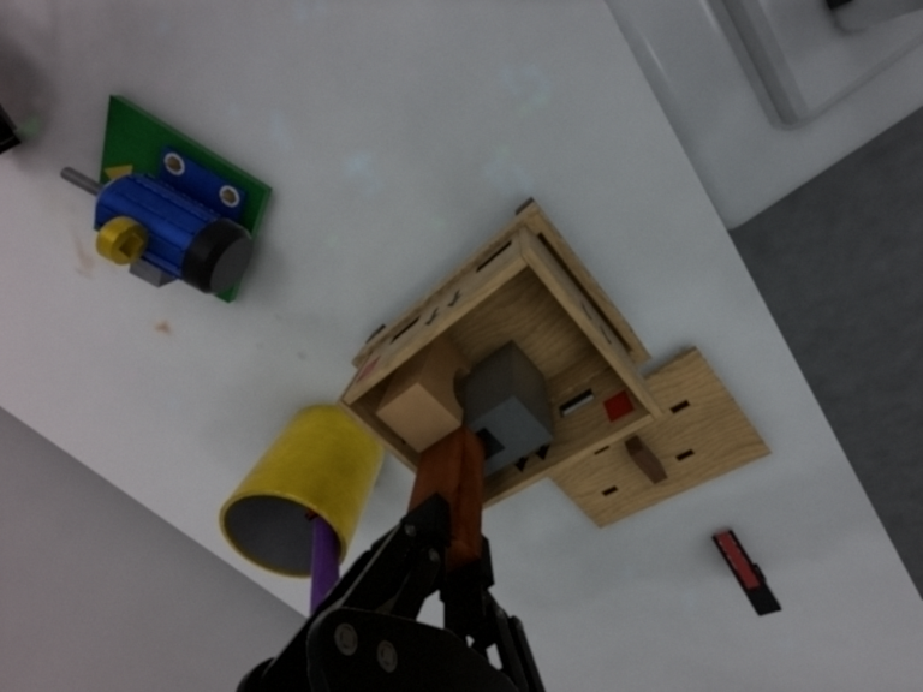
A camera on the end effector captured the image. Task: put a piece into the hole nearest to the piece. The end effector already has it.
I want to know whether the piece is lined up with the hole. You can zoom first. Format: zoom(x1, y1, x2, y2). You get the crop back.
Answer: zoom(370, 370, 530, 530)
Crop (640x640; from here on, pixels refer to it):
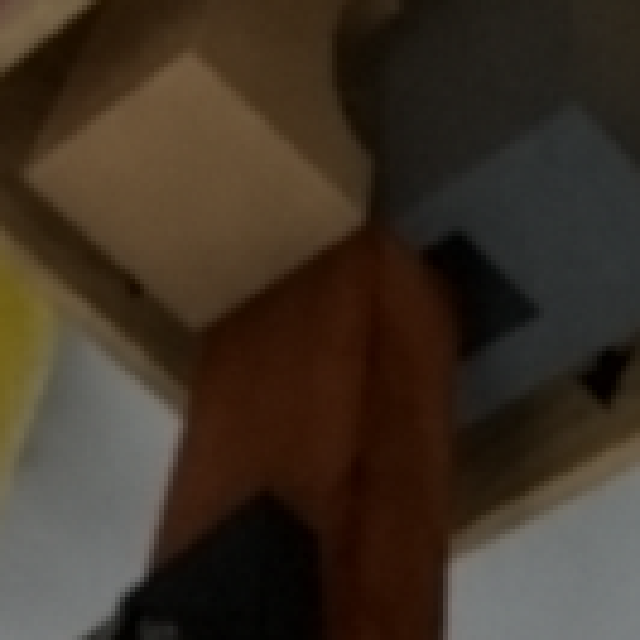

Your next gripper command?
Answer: Move the piece 9.4 mm right and 1.8 mm to the far side. Then push it straight in.

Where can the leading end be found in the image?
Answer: x=330, y=310

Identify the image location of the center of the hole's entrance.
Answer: x=407, y=328

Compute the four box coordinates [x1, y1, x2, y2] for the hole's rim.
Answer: [274, 227, 545, 421]

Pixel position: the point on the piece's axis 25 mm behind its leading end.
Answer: x=307, y=471

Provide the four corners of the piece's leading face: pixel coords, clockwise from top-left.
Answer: x=202, y=326, x=381, y=212, x=463, y=294, x=284, y=402

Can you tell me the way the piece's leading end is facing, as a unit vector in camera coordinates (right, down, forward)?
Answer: [0.08, -0.45, 0.89]

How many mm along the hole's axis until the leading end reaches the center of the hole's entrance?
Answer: 1.1 mm

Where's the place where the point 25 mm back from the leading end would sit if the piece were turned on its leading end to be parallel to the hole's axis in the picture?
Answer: x=302, y=472

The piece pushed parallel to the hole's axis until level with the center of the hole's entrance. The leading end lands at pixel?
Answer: x=331, y=304
